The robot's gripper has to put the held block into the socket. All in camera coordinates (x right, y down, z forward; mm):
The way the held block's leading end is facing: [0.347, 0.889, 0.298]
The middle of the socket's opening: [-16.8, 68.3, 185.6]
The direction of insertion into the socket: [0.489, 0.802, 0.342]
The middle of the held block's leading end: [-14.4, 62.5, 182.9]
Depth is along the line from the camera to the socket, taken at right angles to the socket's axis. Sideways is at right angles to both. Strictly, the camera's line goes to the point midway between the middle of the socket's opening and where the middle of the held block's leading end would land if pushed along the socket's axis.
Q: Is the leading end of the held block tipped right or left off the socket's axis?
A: left

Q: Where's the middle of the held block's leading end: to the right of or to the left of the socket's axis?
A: right

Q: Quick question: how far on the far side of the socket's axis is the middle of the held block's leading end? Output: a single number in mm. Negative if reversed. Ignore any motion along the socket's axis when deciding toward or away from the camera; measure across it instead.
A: -2.6
